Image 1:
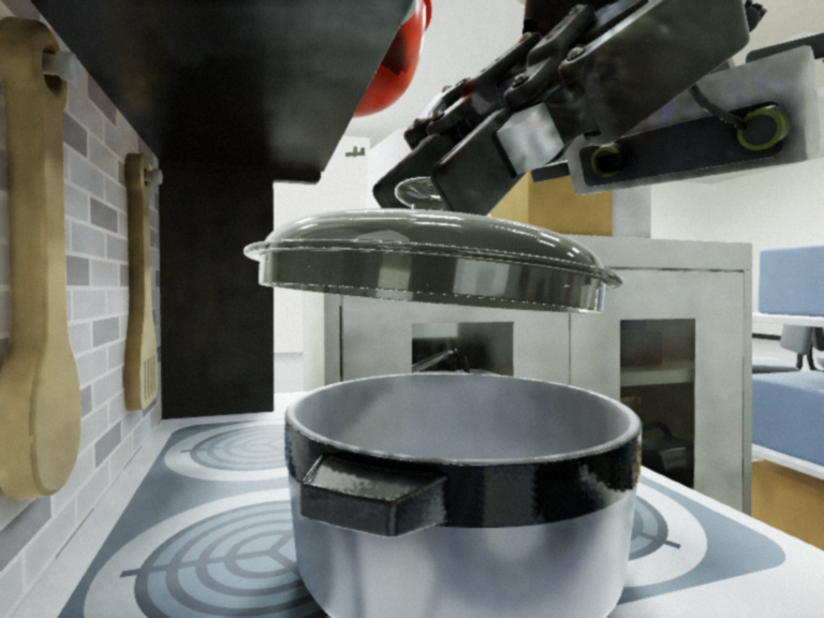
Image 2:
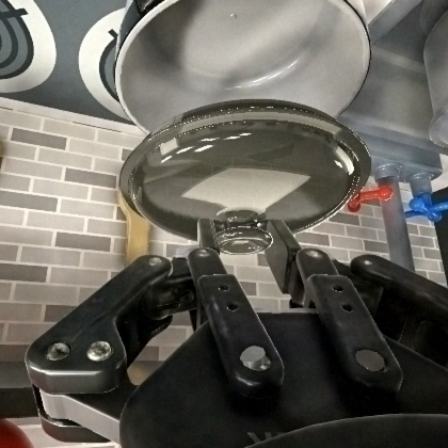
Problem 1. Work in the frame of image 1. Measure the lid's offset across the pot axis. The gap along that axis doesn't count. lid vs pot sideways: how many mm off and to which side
10.5 mm, left
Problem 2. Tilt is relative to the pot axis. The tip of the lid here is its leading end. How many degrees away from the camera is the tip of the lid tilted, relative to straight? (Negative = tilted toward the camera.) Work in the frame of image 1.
-3°
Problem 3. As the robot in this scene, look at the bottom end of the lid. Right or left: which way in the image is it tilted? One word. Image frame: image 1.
left
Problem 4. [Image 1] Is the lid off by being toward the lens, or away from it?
Toward the lens, 12.1 mm.
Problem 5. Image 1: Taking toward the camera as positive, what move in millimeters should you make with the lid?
-12.1 mm
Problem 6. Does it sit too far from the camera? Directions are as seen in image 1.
No.
